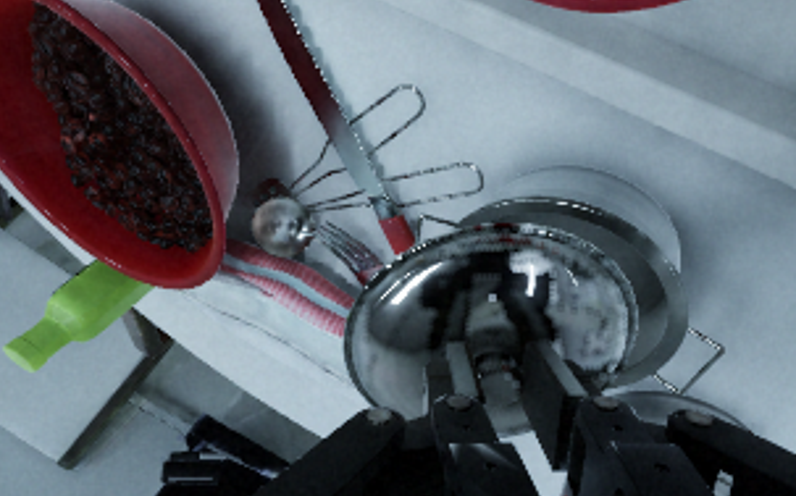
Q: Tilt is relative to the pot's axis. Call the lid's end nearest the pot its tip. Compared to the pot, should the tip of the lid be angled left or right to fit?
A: Right.
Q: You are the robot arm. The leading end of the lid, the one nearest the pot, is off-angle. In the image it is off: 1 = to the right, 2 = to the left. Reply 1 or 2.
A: 2
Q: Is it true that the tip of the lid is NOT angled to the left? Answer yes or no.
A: no
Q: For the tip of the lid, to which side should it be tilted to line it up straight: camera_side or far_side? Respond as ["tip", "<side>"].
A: ["tip", "camera_side"]
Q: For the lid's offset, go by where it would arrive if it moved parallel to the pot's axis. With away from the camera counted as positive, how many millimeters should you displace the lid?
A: 18 mm
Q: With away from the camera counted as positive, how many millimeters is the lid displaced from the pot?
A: -18 mm
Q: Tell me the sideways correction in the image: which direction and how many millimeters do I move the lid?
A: Right, 14 mm
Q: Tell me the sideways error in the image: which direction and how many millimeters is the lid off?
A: Left, 14 mm
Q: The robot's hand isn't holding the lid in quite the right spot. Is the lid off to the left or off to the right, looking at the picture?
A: It's off to the left.
